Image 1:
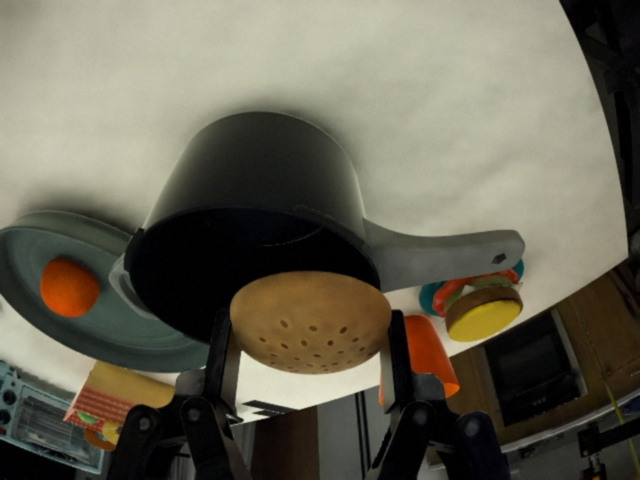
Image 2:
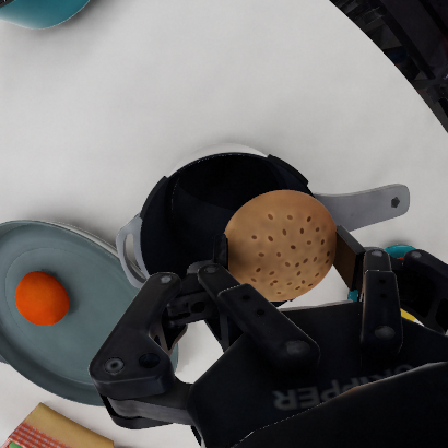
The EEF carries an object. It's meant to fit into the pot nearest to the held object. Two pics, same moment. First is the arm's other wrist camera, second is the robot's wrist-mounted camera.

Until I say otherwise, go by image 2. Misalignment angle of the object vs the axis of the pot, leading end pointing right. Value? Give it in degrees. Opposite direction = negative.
4
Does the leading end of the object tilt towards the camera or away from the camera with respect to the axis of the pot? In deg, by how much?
1 deg towards
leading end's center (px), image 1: (310,316)
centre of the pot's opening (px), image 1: (251,300)
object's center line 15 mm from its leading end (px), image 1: (308,349)
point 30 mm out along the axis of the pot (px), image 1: (245,363)
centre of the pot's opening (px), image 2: (233,246)
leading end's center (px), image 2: (279,245)
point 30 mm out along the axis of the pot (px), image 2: (237,271)
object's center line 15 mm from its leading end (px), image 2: (283,258)
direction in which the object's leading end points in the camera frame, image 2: [0.02, -0.30, 0.95]
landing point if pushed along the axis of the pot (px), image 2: (276,238)
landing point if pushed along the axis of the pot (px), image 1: (310,297)
